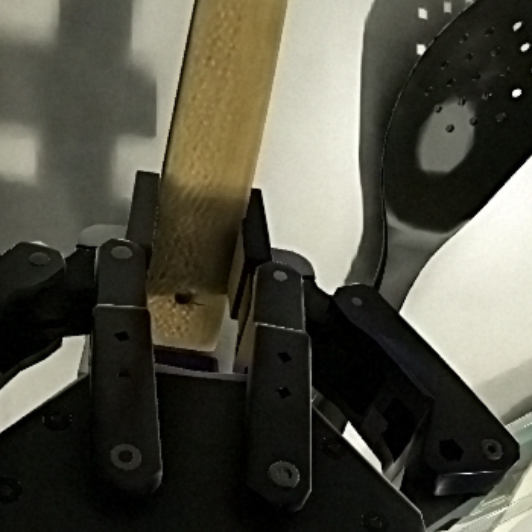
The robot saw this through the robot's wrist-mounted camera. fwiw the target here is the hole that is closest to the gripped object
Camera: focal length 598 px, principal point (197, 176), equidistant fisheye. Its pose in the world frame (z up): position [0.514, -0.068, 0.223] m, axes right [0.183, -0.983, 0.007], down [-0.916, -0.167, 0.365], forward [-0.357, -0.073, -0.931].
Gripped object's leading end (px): (174, 340)
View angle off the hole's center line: 51 deg
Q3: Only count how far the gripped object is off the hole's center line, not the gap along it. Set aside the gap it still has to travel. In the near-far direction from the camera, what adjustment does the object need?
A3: Move it nearer the camera.
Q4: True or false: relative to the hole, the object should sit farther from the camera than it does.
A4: False
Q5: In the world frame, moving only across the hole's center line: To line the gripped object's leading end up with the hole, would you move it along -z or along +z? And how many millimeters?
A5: +z, 9 mm
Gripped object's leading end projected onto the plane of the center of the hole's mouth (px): (173, 346)
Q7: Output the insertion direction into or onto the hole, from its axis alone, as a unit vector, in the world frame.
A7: [-1.00, 0.00, 0.00]
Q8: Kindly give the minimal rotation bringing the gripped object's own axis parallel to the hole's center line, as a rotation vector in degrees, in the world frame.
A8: [0, -3, 0]
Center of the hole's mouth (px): (170, 363)
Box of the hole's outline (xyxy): [124, 345, 214, 382]
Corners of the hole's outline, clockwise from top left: (127, 345), (213, 357), (214, 382), (124, 369)
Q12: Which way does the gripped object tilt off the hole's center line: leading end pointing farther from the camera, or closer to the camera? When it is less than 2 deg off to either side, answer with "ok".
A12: Closer
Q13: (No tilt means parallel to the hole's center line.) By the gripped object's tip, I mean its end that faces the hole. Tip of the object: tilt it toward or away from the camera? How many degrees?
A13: Away, 3°
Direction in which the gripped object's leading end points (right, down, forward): [-0.18, 0.93, 0.31]
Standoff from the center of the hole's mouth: 3 mm
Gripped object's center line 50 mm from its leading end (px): (204, 190)
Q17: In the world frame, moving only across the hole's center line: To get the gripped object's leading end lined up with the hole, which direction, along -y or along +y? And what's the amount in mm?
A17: +y, 1 mm
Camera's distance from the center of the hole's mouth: 18.2 cm
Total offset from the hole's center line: 9 mm
